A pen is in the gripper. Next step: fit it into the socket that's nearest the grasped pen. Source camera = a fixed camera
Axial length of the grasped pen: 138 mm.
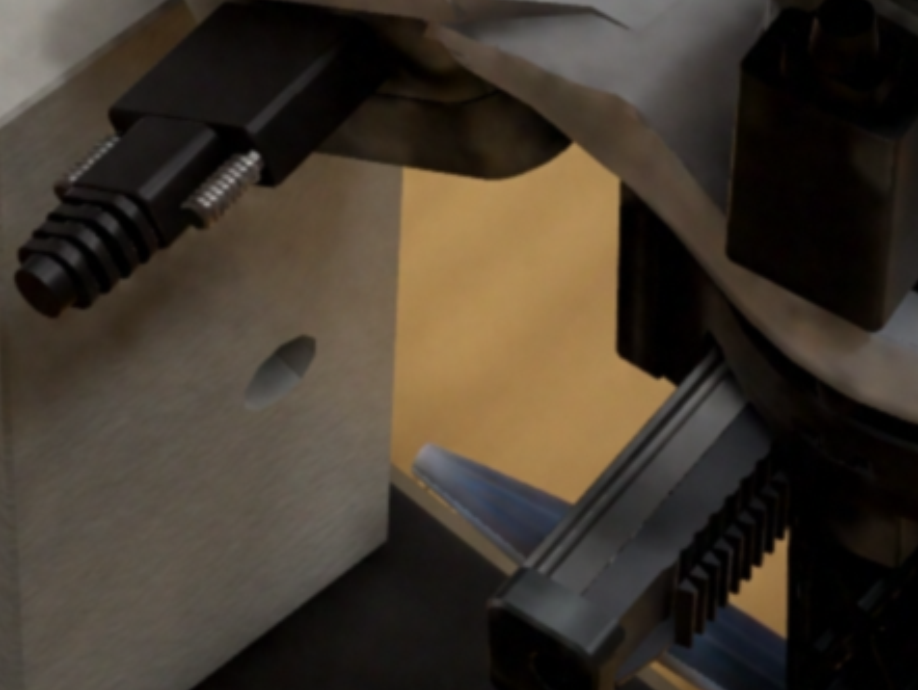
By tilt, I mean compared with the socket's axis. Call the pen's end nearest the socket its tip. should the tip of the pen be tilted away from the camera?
yes
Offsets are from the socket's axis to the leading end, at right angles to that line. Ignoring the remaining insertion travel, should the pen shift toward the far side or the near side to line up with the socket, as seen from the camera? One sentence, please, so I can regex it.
It should shift toward the far side.
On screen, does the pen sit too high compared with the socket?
Yes
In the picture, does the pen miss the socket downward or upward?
It misses upward in the picture.
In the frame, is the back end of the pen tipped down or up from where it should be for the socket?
up
